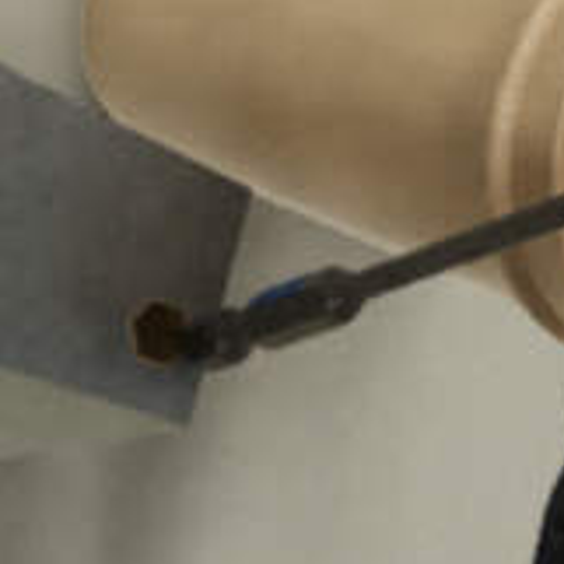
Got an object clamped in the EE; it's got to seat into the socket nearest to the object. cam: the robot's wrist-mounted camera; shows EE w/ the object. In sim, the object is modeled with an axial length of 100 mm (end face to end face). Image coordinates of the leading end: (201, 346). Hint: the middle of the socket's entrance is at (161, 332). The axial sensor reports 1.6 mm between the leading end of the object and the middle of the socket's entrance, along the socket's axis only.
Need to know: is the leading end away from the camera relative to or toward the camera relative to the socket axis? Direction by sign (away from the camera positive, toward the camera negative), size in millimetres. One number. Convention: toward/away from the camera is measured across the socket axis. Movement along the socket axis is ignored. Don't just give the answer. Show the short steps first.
Leading end at (201, 346), socket at (161, 332)
Gap along the axis ≈ 1.6 mm
Pushed straight in, it lands at (192, 348)
Its miss has a component of 28.9 px away from the camera
Scale that way ≈ 7.17 px/mm
Offset = 28.9 / 7.17 = 4.0 mm
=> 4.0
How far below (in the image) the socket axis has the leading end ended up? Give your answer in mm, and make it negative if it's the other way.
2.6
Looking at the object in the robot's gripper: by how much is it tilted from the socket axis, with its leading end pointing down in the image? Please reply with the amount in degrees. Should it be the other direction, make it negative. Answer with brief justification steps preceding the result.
Leading end at (201, 346)
50 mm back along its center line: (495, 235)
If it were straight, that would be at (515, 284)
The difference has a component of 51.5 px up in the image
At about 9.2 px/mm, that's 51.5 / 9.2 = 5.6 mm
Its tail end leans asin(5.6 / 50) = 6° that way, so its leading end points down in the image
=> 6
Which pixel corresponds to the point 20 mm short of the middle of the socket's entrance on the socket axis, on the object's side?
(277, 308)
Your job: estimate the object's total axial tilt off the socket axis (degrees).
7
